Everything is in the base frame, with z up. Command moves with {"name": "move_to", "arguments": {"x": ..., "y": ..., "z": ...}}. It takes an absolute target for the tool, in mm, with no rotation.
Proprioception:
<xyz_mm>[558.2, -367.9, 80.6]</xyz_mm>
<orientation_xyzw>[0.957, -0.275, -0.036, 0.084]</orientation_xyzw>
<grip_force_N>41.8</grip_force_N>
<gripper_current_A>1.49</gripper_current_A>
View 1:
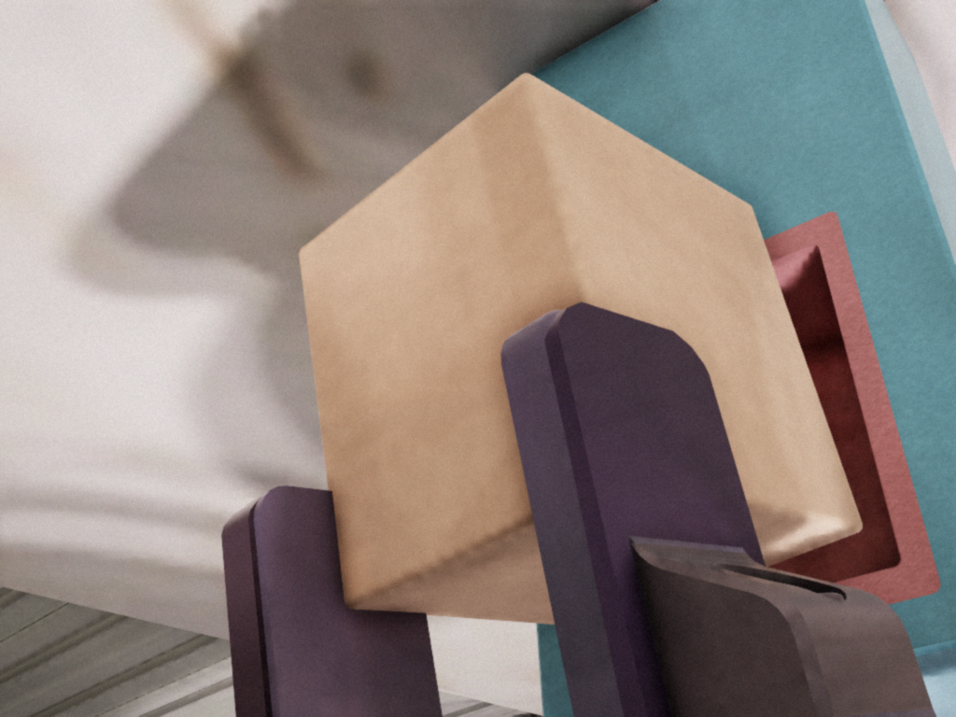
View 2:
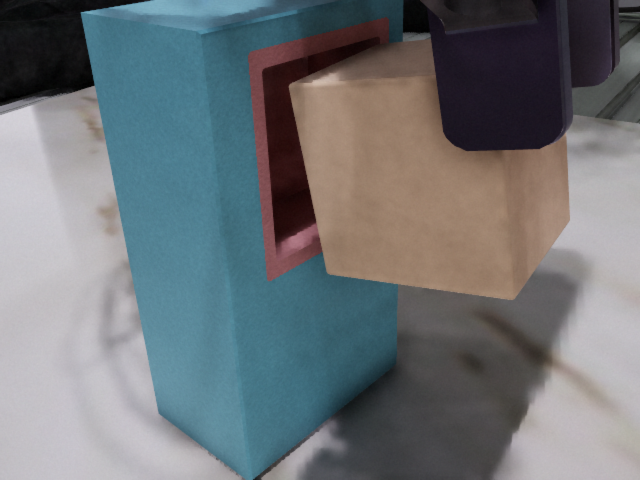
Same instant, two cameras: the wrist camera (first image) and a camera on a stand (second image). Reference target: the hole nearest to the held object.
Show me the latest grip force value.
41.8 N
